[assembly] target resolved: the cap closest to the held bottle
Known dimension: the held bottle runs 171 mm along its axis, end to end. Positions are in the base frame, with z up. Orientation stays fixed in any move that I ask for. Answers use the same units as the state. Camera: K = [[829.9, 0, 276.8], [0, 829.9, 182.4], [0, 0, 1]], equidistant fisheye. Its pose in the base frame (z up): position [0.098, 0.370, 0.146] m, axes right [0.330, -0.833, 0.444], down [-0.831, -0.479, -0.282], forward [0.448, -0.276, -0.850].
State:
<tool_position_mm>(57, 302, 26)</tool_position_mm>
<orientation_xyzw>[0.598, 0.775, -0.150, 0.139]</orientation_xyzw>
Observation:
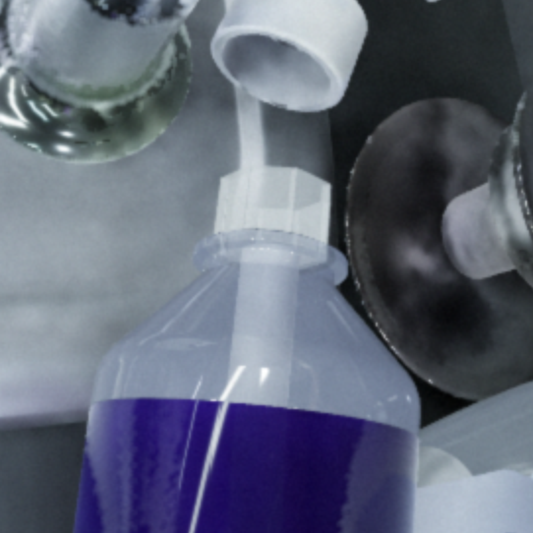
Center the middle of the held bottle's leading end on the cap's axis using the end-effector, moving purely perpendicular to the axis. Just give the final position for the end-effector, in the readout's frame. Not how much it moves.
(57, 310, 24)
